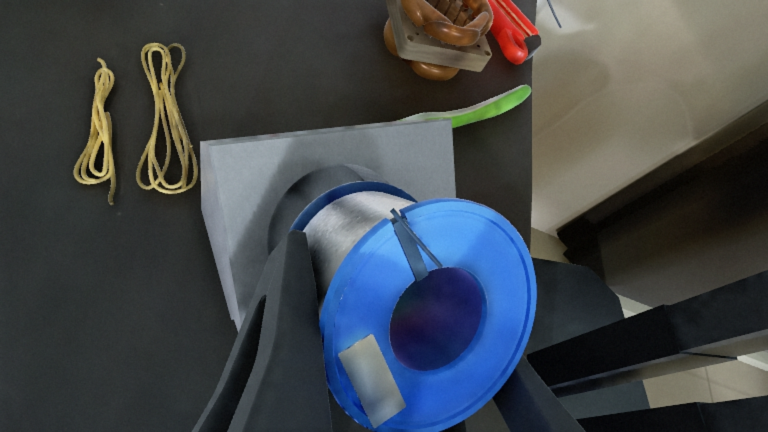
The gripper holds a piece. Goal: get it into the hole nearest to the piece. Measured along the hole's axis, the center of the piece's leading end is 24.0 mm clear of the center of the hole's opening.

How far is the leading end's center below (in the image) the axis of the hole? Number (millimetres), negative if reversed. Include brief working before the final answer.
Leading end at (362, 264), hole at (342, 238)
Gap along the axis ≈ 24.0 mm
Pushed straight in, it lands at (334, 244)
Its miss has a component of 5.8 px down in the image
Scale that way ≈ 2.93 px/mm
Offset = 5.8 / 2.93 = 2.0 mm
=> 2.0

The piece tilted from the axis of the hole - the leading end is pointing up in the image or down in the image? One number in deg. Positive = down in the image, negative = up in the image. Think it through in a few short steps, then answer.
Leading end at (362, 264)
30 mm back along its center line: (413, 302)
If it were straight, that would be at (414, 300)
The difference has a component of 1.6 px down in the image
At about 4.29 px/mm, that's 1.6 / 4.29 = 0.4 mm
Its back end leans asin(0.4 / 30) = 1° that way, so its leading end points up in the image
=> -1

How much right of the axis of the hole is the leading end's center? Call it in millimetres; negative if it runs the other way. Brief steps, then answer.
Leading end at (362, 264), hole at (342, 238)
Gap along the axis ≈ 24.0 mm
Pushed straight in, it lands at (334, 244)
Its miss has a component of 7.8 px left
Scale that way ≈ 2.88 px/mm
Offset = 7.8 / 2.88 = 2.7 mm
=> -2.7

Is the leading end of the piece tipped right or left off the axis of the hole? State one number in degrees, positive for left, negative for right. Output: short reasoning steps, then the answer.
Leading end at (362, 264)
30 mm back along its center line: (413, 302)
If it were straight, that would be at (414, 300)
The difference has a component of 0.9 px left
At about 4.04 px/mm, that's 0.9 / 4.04 = 0.2 mm
Its back end leans asin(0.2 / 30) = 0° that way
=> 0
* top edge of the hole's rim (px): (341, 163)
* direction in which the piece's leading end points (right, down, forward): [-0.42, -0.18, 0.89]
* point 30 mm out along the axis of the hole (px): (380, 261)
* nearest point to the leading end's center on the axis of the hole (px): (371, 256)
